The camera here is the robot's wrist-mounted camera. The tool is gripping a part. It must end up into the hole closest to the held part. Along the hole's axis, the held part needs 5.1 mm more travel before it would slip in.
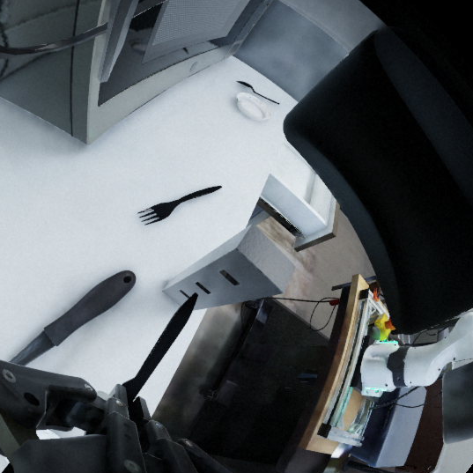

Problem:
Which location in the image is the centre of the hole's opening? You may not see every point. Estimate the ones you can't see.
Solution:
(202, 288)
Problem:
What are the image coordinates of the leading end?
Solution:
(196, 293)
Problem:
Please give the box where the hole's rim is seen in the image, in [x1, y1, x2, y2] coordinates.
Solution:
[194, 281, 211, 294]
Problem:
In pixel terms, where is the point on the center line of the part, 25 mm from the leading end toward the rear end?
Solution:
(182, 315)
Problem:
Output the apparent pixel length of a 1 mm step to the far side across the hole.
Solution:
0.4
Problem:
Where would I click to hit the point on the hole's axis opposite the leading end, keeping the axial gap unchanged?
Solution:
(199, 292)
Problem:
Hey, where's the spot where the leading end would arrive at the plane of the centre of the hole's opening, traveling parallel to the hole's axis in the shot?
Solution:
(199, 289)
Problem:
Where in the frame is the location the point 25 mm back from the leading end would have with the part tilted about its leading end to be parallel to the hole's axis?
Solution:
(180, 316)
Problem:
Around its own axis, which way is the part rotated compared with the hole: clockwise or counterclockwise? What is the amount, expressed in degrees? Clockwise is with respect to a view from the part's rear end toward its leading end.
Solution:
Hard to tell from this view: somewhere between 42° clockwise and 1° clockwise. A closer look or another angle would help.
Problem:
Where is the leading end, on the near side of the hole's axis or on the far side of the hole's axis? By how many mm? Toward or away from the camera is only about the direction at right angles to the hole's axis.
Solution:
Unclear from this view: somewhere between 2 mm to the far side and 13 mm to the far side. I'd look again from closer, or from another side.
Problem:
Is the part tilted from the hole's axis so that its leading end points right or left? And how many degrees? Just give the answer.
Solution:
3° left
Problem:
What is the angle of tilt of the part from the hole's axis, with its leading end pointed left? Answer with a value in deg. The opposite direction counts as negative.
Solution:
3
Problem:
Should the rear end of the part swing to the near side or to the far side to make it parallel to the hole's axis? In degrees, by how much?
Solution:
12° to the far side
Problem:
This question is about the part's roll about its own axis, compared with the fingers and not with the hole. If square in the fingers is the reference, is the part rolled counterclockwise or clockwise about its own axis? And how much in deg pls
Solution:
Can't tell exactly from this view: somewhere between 24° clockwise and 17° counterclockwise. A closer look or another angle would help.
